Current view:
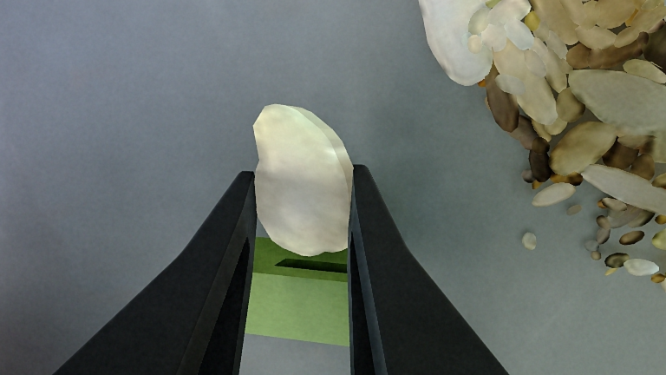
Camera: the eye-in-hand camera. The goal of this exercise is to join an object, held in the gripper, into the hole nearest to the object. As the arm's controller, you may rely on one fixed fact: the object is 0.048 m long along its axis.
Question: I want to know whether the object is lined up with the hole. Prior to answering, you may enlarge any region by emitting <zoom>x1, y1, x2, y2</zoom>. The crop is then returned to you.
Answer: <zoom>180, 70, 470, 360</zoom>
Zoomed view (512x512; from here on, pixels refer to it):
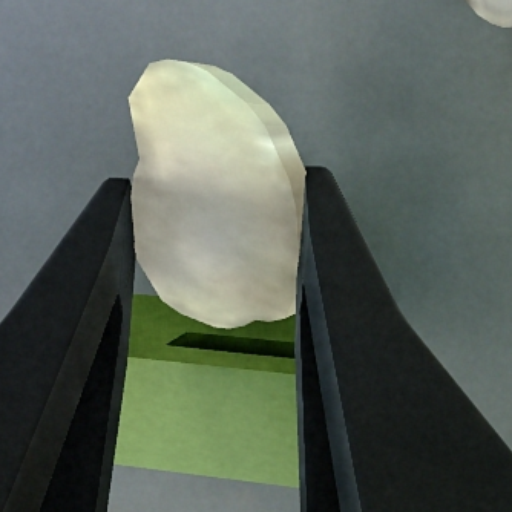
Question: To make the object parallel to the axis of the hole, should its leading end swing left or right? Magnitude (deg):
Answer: 0 degrees
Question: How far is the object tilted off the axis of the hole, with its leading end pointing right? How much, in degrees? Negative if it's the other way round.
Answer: 0
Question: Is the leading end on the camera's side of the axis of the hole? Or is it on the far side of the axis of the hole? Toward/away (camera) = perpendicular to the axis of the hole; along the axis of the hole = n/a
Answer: camera's side
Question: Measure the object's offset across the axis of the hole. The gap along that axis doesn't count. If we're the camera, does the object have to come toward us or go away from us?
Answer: away from us
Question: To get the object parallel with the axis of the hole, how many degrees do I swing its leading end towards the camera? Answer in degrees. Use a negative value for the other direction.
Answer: +1
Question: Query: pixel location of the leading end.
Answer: (233, 325)
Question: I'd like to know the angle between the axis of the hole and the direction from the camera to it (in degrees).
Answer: 39 degrees
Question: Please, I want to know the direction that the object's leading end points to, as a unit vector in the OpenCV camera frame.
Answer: [0.07, 0.72, 0.69]
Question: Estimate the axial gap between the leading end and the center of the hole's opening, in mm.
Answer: 9 mm
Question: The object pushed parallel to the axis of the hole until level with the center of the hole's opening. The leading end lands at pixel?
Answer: (239, 362)
